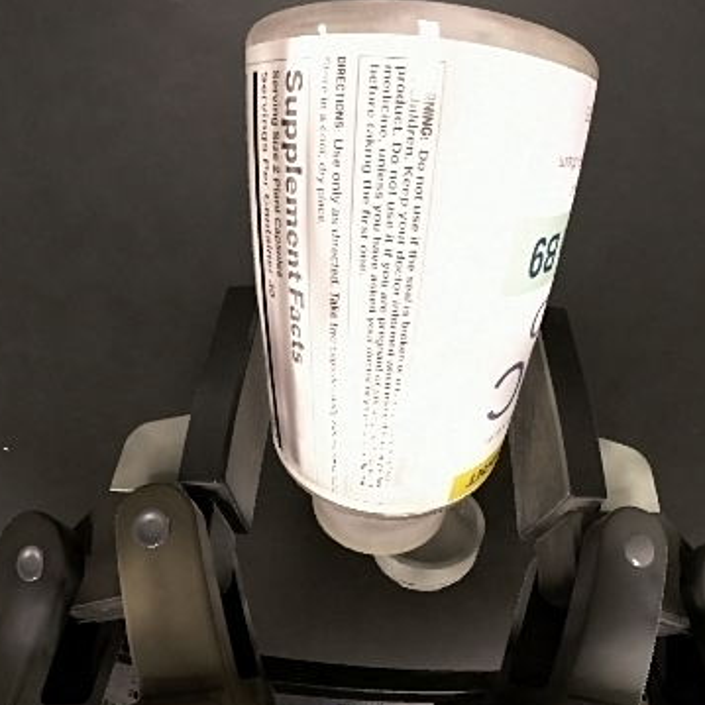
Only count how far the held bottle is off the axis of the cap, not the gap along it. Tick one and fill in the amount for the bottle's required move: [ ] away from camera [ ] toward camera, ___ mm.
Away from camera, 19.6 mm

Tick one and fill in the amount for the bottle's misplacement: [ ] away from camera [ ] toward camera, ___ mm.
Toward camera, 19.6 mm

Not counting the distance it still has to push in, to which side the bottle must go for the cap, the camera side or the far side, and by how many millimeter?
To the far side, 19.6 mm.

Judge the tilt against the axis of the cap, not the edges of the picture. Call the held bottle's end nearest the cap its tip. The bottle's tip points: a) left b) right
a

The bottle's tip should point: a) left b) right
b

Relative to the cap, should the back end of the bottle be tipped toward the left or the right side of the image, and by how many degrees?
Toward the left side, 4 degrees

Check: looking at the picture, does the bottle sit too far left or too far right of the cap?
Too far left
